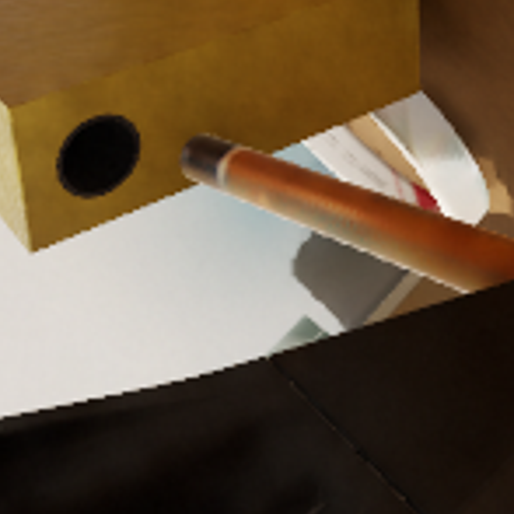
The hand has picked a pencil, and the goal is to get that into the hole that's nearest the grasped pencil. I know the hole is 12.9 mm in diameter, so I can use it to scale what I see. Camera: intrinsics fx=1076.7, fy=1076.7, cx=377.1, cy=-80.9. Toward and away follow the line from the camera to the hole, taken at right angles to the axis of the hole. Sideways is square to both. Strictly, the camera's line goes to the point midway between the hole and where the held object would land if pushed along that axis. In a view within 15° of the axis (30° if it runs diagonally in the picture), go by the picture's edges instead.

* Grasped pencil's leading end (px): (195, 154)
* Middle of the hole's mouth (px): (99, 156)
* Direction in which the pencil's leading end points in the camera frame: [-0.66, -0.04, 0.75]
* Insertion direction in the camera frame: [-0.62, -0.23, 0.75]
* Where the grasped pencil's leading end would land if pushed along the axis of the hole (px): (152, 120)
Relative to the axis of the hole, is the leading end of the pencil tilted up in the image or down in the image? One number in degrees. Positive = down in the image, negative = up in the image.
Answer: 10
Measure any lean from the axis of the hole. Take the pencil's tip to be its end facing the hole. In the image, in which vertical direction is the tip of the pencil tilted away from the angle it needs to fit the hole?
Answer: Down
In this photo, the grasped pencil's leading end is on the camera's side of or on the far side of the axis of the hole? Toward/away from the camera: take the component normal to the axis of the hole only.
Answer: Far side
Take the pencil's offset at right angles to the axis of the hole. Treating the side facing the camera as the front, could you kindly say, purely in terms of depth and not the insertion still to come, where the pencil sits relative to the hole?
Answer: Behind it
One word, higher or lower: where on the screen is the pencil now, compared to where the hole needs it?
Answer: higher
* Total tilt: 11°
